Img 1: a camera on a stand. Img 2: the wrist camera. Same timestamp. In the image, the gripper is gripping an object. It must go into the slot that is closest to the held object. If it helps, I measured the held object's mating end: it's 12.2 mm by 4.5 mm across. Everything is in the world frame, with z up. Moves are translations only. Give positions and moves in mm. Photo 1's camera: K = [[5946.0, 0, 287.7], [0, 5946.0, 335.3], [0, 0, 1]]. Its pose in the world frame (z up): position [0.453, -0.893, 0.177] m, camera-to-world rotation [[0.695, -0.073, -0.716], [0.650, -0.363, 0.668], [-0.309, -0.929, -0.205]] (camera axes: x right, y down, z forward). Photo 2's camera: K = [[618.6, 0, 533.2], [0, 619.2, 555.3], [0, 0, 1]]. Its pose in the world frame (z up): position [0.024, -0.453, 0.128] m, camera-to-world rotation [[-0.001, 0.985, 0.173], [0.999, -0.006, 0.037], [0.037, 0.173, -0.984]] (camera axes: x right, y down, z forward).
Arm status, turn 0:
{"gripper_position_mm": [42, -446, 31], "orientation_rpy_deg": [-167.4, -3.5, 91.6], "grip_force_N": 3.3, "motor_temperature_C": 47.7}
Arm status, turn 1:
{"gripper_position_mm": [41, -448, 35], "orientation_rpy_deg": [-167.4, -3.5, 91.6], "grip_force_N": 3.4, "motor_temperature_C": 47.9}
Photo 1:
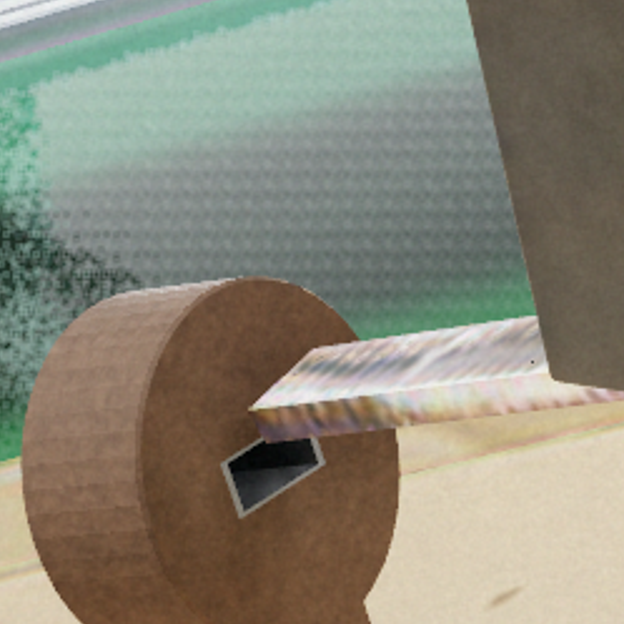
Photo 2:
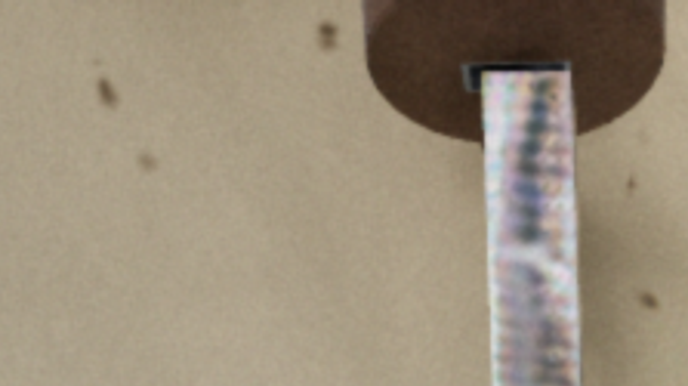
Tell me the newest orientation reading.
[-167.4, -3.5, 91.6]
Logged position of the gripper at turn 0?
[42, -446, 31]
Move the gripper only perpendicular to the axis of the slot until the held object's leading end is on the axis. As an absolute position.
[41, -449, 28]
